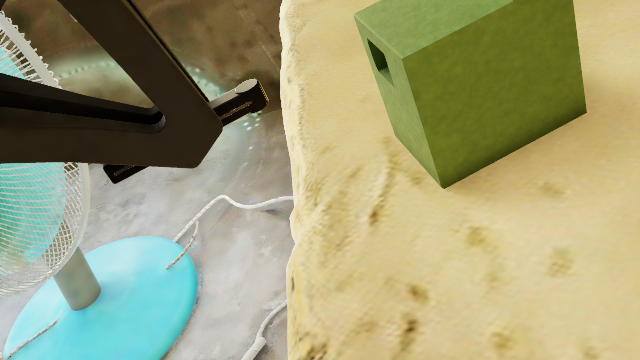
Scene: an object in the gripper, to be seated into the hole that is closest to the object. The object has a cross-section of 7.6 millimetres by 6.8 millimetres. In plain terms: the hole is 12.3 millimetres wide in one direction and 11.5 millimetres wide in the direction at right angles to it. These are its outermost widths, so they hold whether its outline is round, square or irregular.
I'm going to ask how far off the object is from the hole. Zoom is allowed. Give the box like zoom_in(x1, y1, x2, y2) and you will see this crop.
zoom_in(160, 0, 470, 310)
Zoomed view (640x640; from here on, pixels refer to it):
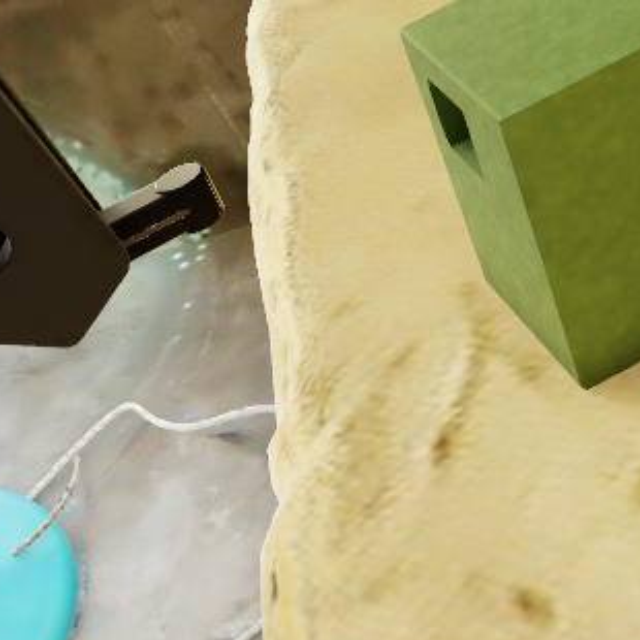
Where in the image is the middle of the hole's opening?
(455, 128)
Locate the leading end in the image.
(213, 184)
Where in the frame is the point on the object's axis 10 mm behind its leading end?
(145, 220)
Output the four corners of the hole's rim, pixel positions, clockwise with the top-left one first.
(424, 75), (462, 110), (485, 182), (448, 145)
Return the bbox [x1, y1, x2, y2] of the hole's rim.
[424, 75, 485, 182]
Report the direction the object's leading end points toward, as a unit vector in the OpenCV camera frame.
[0.88, -0.48, 0.07]
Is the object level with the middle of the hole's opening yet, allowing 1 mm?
No
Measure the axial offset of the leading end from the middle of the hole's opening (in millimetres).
32.0
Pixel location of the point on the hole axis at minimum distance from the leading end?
(241, 239)
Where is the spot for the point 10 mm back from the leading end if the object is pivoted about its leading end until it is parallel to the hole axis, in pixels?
(144, 219)
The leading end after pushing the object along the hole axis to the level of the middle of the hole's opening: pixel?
(429, 73)
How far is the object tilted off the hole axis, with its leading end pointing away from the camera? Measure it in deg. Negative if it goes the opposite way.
0
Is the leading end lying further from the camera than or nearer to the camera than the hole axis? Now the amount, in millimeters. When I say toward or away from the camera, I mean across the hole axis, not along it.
1.0 mm nearer
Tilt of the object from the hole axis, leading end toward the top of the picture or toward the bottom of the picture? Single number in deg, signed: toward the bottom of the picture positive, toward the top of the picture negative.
-1
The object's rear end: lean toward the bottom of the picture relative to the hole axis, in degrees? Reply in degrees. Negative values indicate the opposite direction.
1
